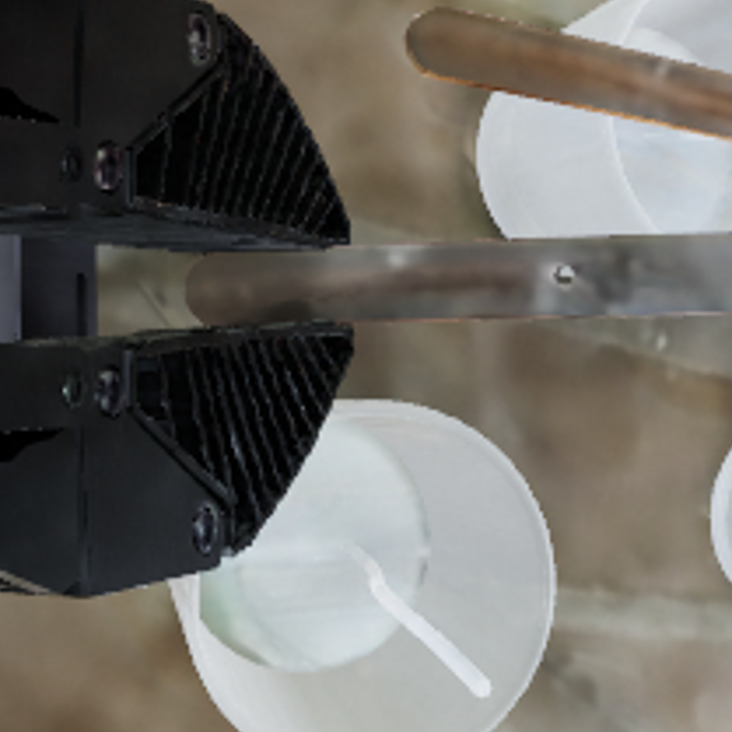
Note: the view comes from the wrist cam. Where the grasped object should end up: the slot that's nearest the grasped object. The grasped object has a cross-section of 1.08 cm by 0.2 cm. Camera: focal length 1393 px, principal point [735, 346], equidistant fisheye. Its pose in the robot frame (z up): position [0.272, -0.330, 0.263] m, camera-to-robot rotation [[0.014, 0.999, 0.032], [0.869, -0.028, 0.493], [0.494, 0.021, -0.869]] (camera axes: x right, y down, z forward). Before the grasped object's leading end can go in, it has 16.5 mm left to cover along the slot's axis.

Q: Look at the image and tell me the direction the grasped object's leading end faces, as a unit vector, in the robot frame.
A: [0.01, -0.81, -0.58]

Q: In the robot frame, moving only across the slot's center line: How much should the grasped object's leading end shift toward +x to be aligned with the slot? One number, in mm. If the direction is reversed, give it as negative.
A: 3.2

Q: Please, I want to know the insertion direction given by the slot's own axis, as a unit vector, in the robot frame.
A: [0.00, -0.87, -0.50]

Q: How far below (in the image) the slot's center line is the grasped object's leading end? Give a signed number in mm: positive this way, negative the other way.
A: -3.2

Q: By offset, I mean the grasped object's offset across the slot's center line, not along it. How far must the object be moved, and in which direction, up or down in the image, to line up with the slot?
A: 3.2 mm down

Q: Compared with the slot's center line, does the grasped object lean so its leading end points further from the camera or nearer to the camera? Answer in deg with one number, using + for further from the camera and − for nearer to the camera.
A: 6

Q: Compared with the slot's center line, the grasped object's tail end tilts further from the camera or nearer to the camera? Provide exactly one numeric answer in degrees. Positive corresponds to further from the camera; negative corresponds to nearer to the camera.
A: -6

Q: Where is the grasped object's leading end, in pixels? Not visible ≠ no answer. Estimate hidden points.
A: [185, 290]

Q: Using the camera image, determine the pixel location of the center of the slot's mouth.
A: [81, 315]

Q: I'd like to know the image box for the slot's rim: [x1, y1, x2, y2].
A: [75, 274, 86, 357]

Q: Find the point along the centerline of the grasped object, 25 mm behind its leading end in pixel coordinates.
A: [343, 284]

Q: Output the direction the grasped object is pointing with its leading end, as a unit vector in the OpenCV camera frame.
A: [-0.99, 0.02, 0.10]

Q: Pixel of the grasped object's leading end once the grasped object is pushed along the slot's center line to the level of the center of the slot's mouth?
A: [85, 293]

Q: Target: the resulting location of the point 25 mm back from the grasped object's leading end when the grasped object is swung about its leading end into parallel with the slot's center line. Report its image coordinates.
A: [349, 286]

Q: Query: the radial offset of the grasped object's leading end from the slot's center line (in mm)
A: 3.6
